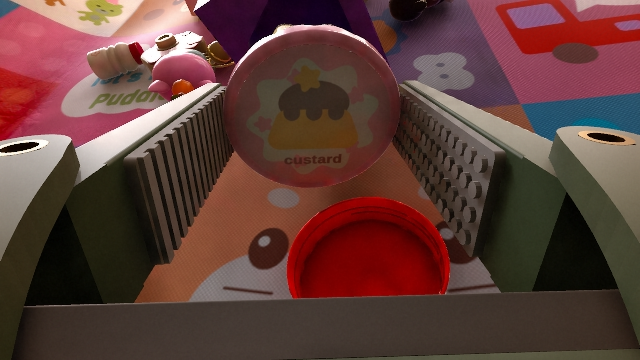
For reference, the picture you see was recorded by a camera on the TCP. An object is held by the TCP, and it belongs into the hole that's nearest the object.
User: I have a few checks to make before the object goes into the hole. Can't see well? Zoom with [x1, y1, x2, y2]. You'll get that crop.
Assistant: [190, 0, 400, 210]
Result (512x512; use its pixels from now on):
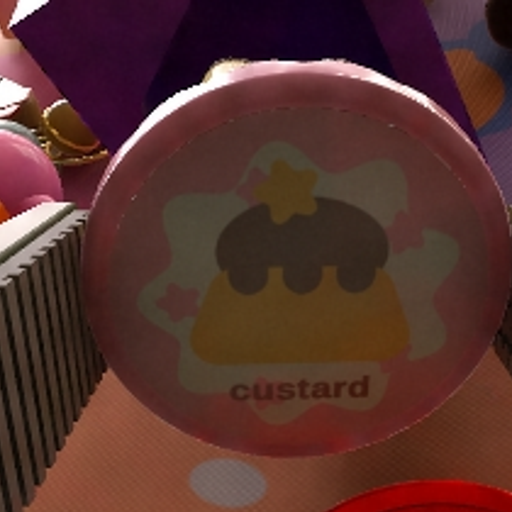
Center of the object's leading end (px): (283, 171)
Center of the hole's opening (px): (276, 110)
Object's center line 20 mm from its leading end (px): (290, 224)
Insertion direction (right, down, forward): [-0.08, -0.74, 0.66]

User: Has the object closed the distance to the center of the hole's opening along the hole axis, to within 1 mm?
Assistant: No
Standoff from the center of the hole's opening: 23.3 mm
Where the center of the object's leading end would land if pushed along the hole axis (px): (276, 107)

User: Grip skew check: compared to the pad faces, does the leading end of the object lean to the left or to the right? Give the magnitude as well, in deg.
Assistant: Left, 3°

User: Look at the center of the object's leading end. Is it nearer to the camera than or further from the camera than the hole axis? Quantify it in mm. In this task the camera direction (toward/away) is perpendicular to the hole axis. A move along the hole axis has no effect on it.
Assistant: Nearer, 0.7 mm

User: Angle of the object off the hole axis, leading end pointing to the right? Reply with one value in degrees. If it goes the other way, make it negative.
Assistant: -1

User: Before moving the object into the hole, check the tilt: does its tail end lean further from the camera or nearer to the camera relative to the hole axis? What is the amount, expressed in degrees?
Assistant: Nearer, 8°

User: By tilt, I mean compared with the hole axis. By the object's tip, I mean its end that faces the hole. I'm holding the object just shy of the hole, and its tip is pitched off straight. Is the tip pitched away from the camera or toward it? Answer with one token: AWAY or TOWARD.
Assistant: AWAY
